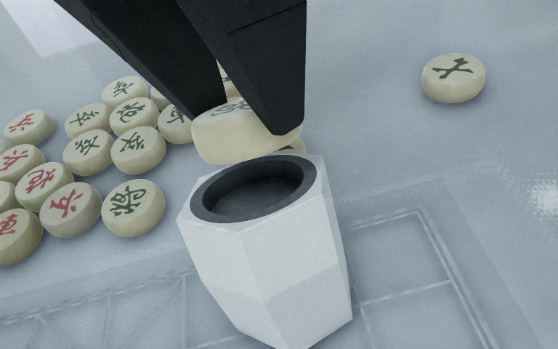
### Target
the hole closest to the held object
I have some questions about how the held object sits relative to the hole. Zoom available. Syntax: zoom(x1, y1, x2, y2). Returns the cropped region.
zoom(200, 60, 450, 310)
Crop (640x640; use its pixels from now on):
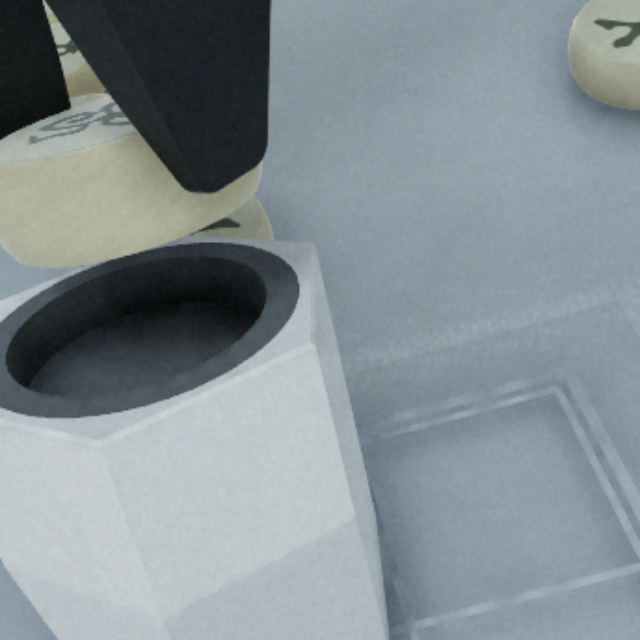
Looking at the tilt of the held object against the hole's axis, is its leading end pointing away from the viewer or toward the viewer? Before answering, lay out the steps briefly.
If it were straight, the held object would be seen about 69° from end-on
It's seen about 75° from end-on
Its rear end leans 75 - 69 = 6° away from the viewer, so its leading end points toward the viewer
Answer: toward
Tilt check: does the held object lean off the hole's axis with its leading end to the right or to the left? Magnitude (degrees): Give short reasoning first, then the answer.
Leading end at (135, 215)
10 mm back along its center line: (113, 143)
If it were straight, that would be at (114, 144)
The difference has a component of 0.8 px to the left
At about 7.78 px/mm, that's 0.8 / 7.78 = 0.1 mm
Its rear end leans asin(0.1 / 10) = 1° that way, so its leading end points to the right
Answer: right, 1°
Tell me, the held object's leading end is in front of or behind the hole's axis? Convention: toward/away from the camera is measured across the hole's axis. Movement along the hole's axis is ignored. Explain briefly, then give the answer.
Leading end at (135, 215), hole at (135, 320)
Gap along the axis ≈ 16.4 mm
Pushed straight in, it lands at (167, 321)
Its miss has a component of 11.0 px toward the viewer
Scale that way ≈ 3.17 px/mm
Offset = 11.0 / 3.17 = 3.5 mm
Answer: in front
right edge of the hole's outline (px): (263, 280)
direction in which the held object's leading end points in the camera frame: [0.27, 0.90, 0.34]
